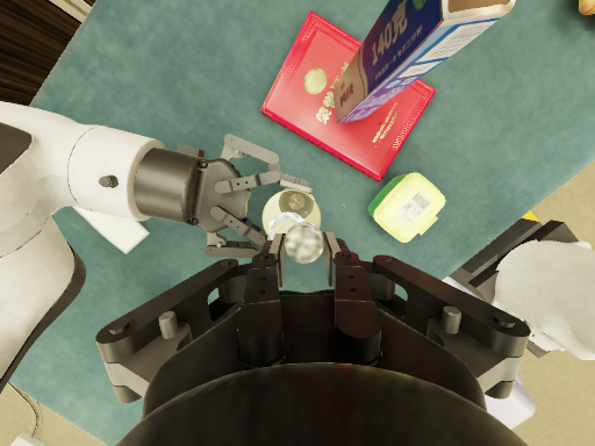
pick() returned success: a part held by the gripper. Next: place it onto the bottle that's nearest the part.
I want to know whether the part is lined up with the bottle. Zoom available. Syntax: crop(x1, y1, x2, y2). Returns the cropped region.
crop(240, 190, 360, 310)
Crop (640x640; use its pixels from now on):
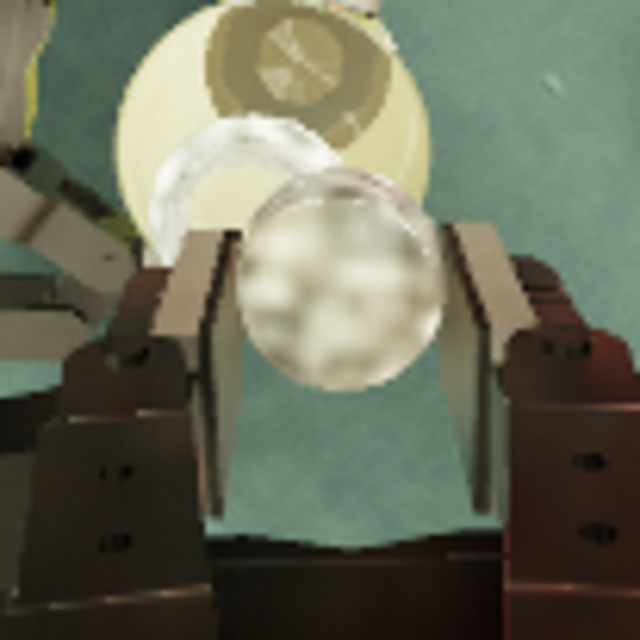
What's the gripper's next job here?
Move the part 13 mm to the left. Then push it straight on.
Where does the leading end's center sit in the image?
(339, 266)
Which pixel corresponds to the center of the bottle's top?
(248, 237)
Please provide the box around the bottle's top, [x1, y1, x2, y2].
[163, 153, 333, 318]
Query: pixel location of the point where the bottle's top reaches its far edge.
(239, 318)
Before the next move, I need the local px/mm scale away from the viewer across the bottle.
6.6
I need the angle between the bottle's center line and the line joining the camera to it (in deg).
16
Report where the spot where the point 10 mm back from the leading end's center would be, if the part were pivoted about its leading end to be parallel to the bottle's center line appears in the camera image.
(340, 289)
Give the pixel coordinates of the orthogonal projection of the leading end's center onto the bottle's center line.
(243, 254)
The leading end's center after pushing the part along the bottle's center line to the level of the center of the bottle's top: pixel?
(339, 249)
